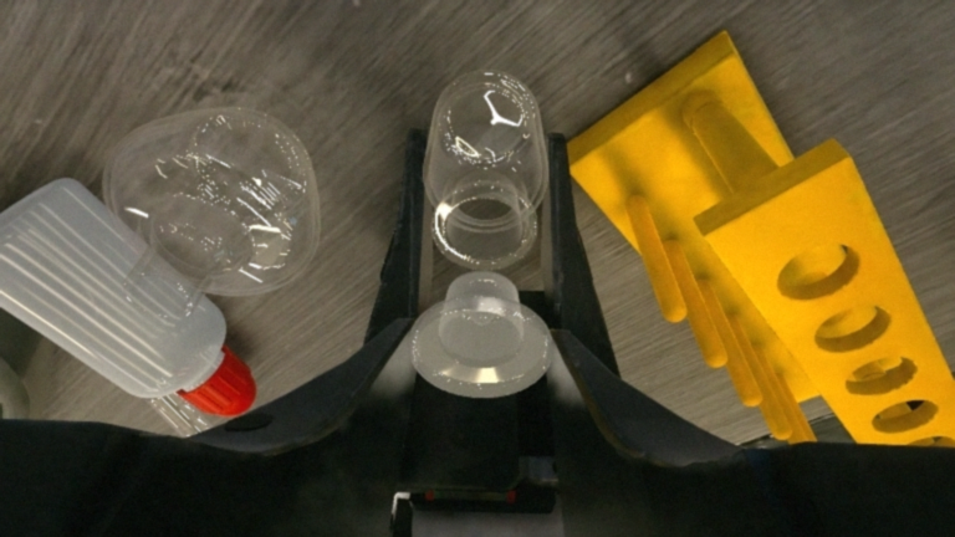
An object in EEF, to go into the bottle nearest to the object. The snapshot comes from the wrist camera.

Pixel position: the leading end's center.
[482, 297]

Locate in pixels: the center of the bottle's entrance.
[484, 231]

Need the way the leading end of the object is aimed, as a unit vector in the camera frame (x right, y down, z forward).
[0.04, -0.64, 0.77]

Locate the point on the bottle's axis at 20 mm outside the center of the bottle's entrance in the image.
[483, 274]

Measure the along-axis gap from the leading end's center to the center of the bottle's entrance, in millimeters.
18

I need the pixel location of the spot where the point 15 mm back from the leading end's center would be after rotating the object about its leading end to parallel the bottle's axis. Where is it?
[481, 335]

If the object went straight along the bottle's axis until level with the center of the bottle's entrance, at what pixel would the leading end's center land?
[483, 259]

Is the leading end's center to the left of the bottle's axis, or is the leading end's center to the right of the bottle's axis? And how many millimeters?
0 mm

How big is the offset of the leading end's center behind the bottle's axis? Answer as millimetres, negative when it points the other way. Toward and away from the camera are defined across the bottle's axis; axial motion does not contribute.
11

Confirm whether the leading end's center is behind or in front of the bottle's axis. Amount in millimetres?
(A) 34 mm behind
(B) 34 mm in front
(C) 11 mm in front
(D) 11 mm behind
D

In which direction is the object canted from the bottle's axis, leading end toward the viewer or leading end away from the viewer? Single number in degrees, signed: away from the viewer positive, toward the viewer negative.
1

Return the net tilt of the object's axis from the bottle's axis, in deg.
1

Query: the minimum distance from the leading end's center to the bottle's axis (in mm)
11
